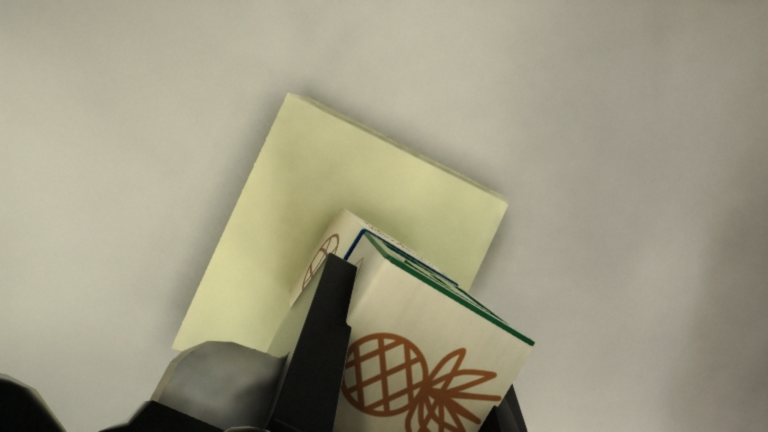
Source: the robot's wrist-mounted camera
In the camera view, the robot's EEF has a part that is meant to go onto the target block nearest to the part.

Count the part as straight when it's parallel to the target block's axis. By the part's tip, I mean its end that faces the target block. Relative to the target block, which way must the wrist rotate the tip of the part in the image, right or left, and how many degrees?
Left, 6 degrees
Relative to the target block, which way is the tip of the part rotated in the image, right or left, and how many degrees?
Right, 6 degrees
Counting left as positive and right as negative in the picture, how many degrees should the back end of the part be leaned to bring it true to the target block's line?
-6°
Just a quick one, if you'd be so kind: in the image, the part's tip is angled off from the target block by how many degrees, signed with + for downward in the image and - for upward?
+6°
